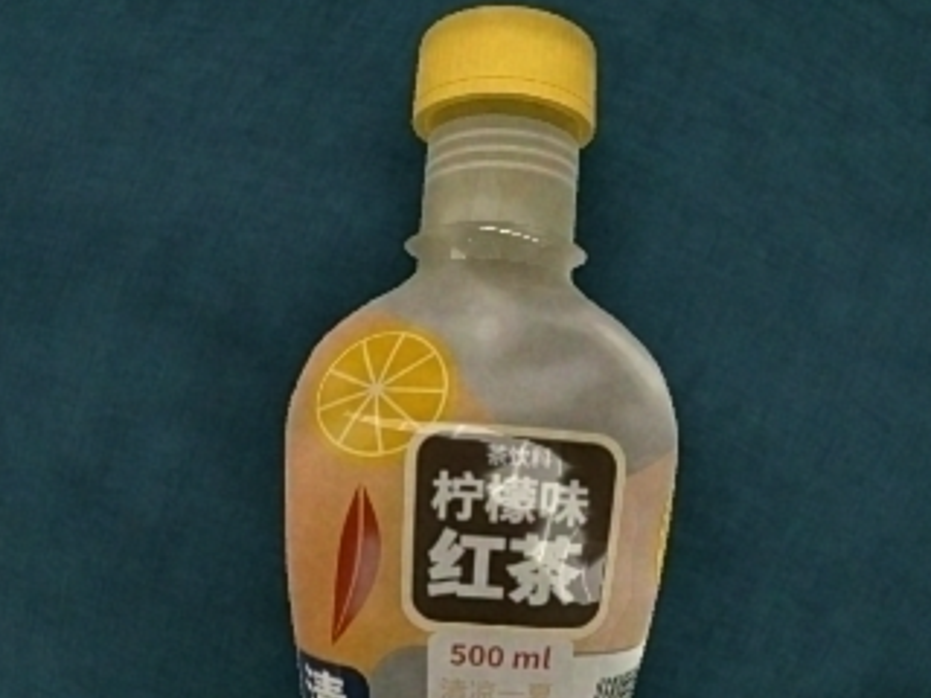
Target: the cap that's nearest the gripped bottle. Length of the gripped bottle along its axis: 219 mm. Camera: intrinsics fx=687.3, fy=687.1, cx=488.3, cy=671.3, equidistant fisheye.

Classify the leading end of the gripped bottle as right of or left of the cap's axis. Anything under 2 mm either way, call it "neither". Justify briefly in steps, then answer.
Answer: Leading end at (503, 145), cap at (503, 130)
Gap along the axis ≈ 2.4 mm
Pushed straight in, it lands at (504, 134)
Its miss has a component of 1.4 px right
Scale that way ≈ 5.87 px/mm
Offset = 1.4 / 5.87 = 0.2 mm
Answer: neither
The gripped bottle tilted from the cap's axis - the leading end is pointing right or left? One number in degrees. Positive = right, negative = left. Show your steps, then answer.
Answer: Leading end at (503, 145)
50 mm back along its center line: (484, 416)
If it were straight, that would be at (489, 416)
The difference has a component of 5.7 px left
At about 5.91 px/mm, that's 5.7 / 5.91 = 1.0 mm
Its tail end leans asin(1.0 / 50) = 1° that way, so its leading end points right
Answer: +1
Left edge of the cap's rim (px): (424, 128)
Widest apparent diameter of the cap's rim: 156 px
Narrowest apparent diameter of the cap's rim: 58 px
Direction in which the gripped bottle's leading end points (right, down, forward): [0.07, -0.94, -0.34]
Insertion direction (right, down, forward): [0.05, -0.93, -0.36]
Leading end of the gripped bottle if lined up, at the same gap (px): (502, 141)
